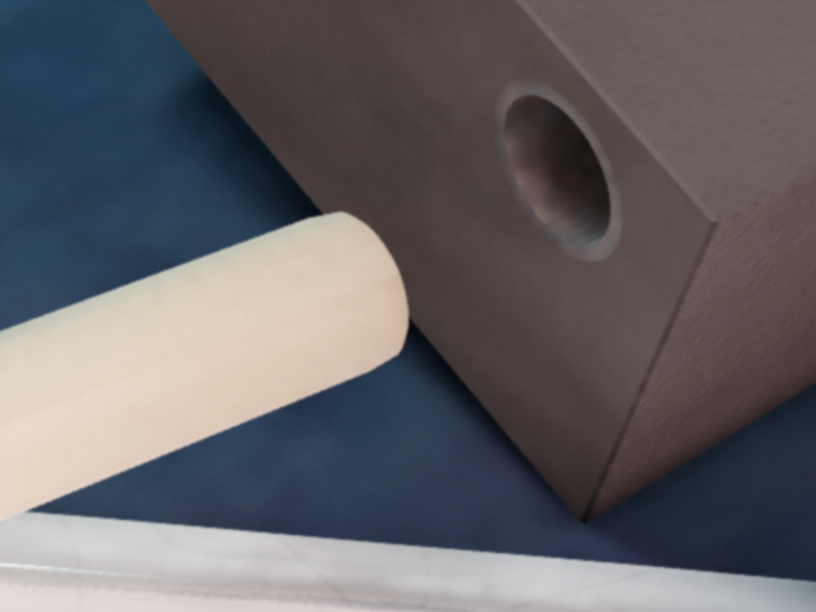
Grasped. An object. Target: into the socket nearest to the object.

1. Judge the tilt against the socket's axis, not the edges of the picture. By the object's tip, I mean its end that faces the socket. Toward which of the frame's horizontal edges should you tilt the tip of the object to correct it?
Toward the top edge

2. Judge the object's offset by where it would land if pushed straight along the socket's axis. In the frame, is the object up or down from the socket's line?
It's down from the line in the frame.

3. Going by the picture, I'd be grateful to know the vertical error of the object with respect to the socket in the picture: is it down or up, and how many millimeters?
Down, 1 mm

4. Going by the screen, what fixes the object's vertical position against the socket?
Bring it higher

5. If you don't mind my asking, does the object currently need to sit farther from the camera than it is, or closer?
closer

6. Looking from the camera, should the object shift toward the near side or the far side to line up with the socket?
Near side

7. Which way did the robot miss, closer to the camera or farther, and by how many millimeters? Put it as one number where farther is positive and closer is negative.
+1 mm
